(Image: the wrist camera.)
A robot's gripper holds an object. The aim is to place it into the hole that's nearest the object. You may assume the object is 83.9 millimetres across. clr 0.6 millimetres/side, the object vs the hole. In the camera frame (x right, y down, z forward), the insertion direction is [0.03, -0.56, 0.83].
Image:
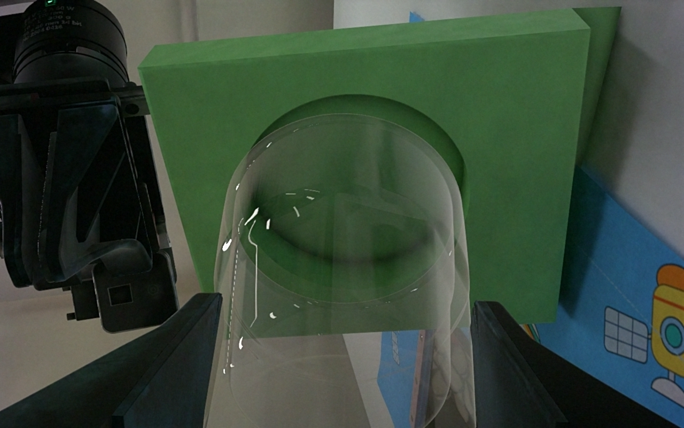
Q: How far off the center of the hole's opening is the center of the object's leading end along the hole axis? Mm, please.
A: 11.2 mm
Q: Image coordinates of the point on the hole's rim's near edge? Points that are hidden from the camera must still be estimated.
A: [357, 94]
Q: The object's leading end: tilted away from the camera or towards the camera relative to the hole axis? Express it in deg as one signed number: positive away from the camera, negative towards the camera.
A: -0.4
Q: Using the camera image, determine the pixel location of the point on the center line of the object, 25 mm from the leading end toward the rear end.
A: [342, 263]
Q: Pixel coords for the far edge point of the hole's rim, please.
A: [351, 289]
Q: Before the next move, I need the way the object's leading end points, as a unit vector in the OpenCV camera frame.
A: [0.02, -0.56, 0.83]
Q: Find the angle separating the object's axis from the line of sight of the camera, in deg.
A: 34.7
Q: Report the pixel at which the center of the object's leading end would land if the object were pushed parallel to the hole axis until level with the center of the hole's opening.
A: [344, 202]
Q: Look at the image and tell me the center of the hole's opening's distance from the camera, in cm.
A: 23.7 cm
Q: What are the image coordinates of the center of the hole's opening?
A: [354, 201]
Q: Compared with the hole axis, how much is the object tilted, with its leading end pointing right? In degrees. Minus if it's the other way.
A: -0.4
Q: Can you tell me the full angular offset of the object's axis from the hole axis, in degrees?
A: 0.6
